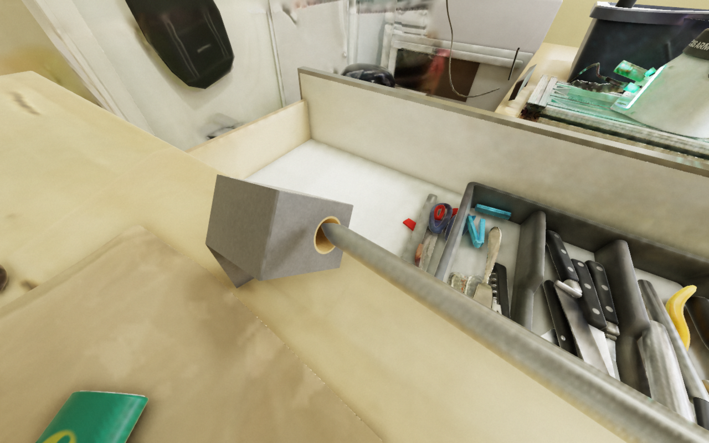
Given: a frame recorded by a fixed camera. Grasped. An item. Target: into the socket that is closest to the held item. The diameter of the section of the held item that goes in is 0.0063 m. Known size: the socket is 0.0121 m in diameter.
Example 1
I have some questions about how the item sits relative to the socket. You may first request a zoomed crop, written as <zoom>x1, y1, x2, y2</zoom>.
<zoom>250, 150, 400, 300</zoom>
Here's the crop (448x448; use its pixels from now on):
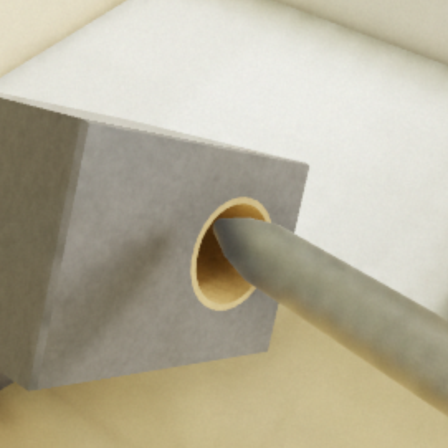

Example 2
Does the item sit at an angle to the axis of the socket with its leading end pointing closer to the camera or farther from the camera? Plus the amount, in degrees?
5° farther

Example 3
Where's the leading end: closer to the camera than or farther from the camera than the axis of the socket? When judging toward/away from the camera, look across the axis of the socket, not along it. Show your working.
Leading end at [218, 225], socket at [234, 254]
Gap along the axis ≈ 4.7 mm
Pushed straight in, it lands at [187, 214]
Its miss has a component of 57.9 px closer to the camera
Scale that way ≈ 6.08 px/mm
Offset = 57.9 / 6.08 = 9.5 mm
So: closer

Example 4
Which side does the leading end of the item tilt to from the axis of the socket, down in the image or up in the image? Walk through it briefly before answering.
Leading end at [218, 225]
20 mm back along its center line: [360, 311]
If it were straight, that would be at [383, 282]
The difference has a component of 35.2 px down in the image
At about 11.85 px/mm, that's 35.2 / 11.85 = 3.0 mm
Its rear end leans asin(3.0 / 20) = 9° that way, so its leading end points up in the image
So: up
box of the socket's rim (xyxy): [196, 204, 268, 304]
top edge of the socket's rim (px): [252, 205]
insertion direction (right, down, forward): [-0.79, -0.23, 0.57]
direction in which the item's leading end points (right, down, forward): [-0.68, -0.35, 0.65]
